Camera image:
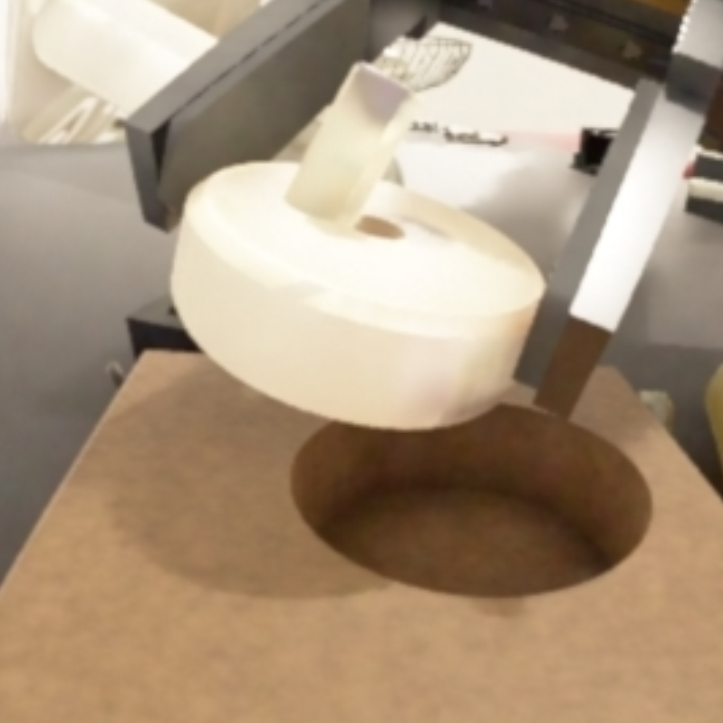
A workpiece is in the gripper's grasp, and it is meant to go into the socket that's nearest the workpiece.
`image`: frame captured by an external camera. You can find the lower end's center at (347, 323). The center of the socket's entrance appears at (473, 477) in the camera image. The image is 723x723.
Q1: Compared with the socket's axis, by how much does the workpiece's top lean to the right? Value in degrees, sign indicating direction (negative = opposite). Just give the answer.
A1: 13

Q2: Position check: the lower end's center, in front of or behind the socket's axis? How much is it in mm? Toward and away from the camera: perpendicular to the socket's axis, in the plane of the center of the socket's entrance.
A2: Behind, 4.9 mm

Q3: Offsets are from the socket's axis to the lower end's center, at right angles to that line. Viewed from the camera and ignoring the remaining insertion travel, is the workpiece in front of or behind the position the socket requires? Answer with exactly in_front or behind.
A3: behind

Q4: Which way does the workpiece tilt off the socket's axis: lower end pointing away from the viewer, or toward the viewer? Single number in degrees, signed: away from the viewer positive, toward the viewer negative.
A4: 5

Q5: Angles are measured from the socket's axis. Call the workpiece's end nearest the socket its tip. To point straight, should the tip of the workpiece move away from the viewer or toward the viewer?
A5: toward
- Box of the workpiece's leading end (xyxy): [170, 245, 515, 434]
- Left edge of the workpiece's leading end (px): (179, 272)
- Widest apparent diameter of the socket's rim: 365 px
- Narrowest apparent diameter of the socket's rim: 198 px
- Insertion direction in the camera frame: [-0.07, 0.97, 0.24]
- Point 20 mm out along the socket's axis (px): (492, 319)
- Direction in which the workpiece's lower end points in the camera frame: [-0.29, 0.90, 0.32]
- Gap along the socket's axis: 16.4 mm
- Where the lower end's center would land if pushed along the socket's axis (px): (342, 447)
